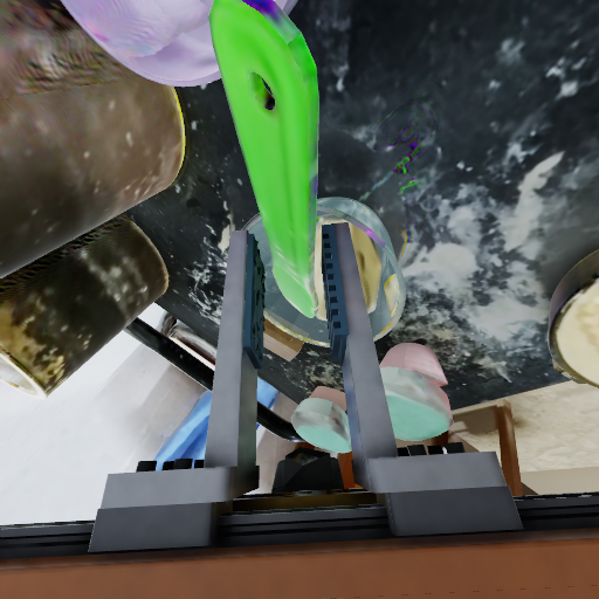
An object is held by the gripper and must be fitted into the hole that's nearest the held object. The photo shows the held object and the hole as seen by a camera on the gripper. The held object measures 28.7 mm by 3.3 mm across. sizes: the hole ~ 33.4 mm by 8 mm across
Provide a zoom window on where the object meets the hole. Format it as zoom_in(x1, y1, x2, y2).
zoom_in(190, 190, 400, 400)
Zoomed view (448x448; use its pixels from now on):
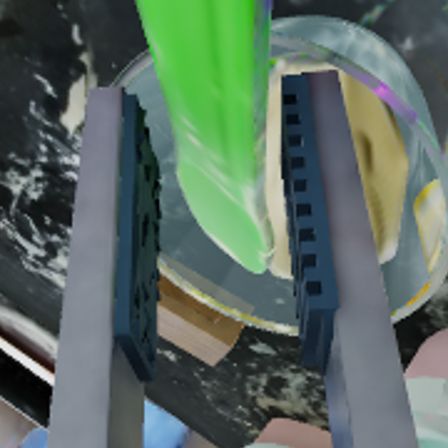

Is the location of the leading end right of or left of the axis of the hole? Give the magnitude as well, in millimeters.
Right, 10.8 mm

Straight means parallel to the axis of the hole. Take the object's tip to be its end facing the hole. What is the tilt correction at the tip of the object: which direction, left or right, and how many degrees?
Left, 10°

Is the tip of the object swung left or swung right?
It's swung right.

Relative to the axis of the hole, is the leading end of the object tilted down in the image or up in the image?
Up

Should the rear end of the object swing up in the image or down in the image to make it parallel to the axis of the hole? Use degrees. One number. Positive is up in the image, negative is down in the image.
2

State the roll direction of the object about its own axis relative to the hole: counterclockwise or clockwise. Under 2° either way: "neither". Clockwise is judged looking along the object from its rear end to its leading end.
Clockwise

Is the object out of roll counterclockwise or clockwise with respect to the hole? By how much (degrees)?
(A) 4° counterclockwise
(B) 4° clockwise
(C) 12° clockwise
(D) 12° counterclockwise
C
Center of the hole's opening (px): [182, 290]
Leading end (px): [230, 249]
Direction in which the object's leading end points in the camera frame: [0.03, 0.27, 0.96]
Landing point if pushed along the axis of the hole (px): [211, 288]
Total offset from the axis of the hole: 10.9 mm
